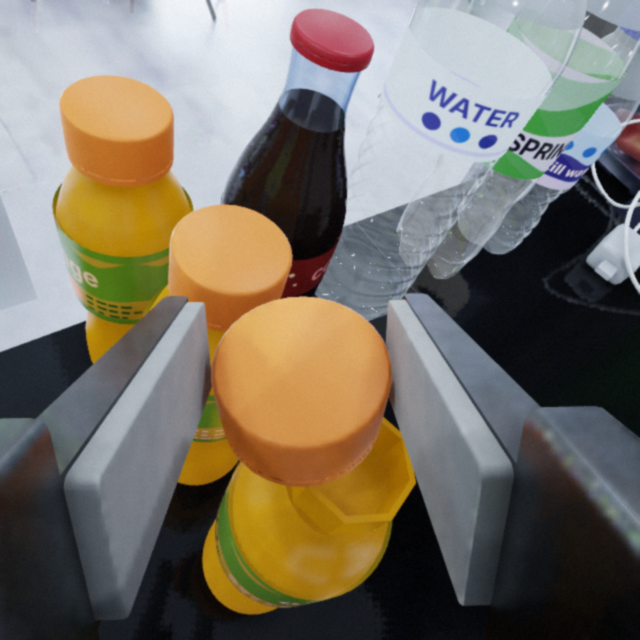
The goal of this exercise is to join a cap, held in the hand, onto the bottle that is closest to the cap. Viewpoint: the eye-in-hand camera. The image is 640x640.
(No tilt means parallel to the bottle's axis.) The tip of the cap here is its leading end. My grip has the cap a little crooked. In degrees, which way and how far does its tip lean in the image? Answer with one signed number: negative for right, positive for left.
-14°

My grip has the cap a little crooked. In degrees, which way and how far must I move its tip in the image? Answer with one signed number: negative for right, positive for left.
14°

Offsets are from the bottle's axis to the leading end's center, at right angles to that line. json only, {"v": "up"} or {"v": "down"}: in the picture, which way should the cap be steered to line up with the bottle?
{"v": "down"}

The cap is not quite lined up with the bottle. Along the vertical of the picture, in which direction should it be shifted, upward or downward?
Downward

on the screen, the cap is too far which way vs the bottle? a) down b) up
b

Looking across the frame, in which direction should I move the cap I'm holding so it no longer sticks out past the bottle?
To the right.

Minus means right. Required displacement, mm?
-15.2 mm

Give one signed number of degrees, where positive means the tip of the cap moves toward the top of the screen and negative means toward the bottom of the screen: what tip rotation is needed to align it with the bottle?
4

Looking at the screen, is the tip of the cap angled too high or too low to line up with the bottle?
Too low

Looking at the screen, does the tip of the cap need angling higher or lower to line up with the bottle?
Higher
